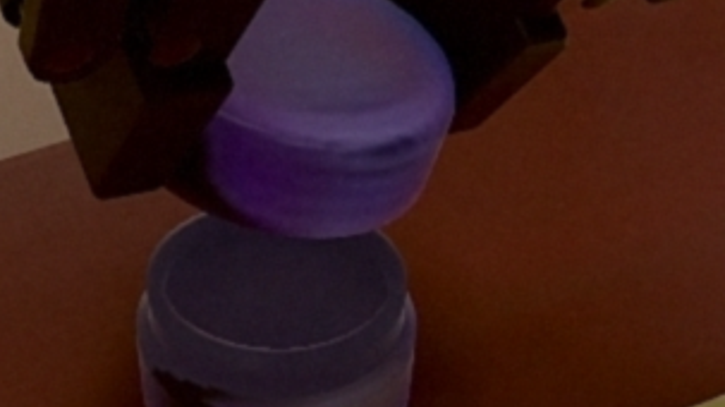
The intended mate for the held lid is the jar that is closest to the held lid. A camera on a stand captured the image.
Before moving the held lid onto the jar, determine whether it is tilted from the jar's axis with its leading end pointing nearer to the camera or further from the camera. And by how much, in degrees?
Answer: 6 deg further
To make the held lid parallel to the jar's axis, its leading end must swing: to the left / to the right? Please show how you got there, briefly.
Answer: Leading end at (273, 126)
10 mm back along its center line: (295, 48)
If it were straight, that would be at (273, 41)
The difference has a component of 22.3 px to the right
At about 9.76 px/mm, that's 22.3 / 9.76 = 2.3 mm
Its top leans asin(2.3 / 10) = 13° that way, so its leading end points to the left
Final answer: right
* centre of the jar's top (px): (277, 272)
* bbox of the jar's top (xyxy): [145, 198, 406, 359]
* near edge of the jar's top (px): (277, 360)
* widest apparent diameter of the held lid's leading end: 326 px
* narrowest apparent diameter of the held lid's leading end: 191 px
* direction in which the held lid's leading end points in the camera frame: [-0.25, 0.65, 0.72]
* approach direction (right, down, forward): [-0.02, 0.74, 0.68]
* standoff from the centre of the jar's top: 19.8 mm
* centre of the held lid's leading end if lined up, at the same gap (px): (277, 126)
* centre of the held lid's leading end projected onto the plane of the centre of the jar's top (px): (273, 272)
